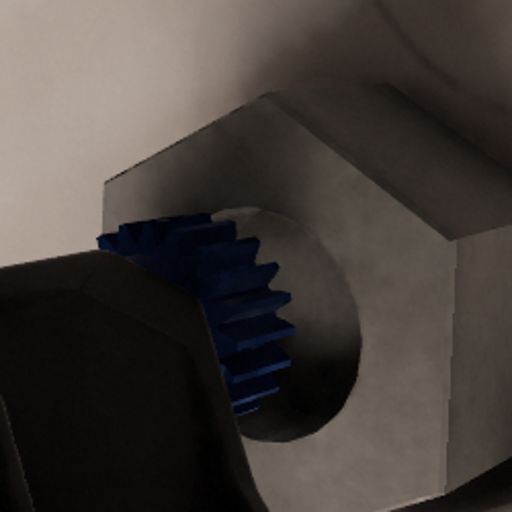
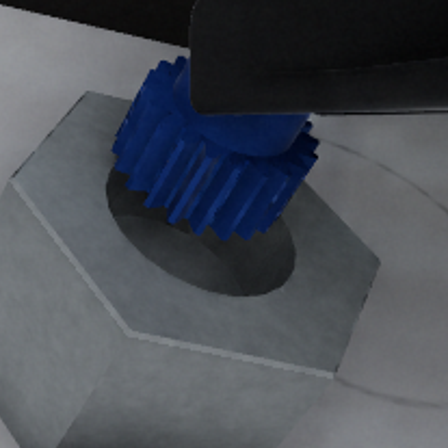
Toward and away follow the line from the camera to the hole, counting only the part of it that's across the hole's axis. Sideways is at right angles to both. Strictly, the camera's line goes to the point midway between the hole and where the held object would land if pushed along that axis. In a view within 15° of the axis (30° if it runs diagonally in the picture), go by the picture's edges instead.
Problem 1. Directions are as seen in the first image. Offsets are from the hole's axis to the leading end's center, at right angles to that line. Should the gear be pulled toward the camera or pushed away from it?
pulled

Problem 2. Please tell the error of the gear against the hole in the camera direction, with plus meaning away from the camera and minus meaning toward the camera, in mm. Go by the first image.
+3 mm

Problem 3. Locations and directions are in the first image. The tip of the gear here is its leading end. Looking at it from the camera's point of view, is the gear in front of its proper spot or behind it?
behind

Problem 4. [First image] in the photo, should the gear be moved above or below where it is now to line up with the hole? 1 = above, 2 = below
2
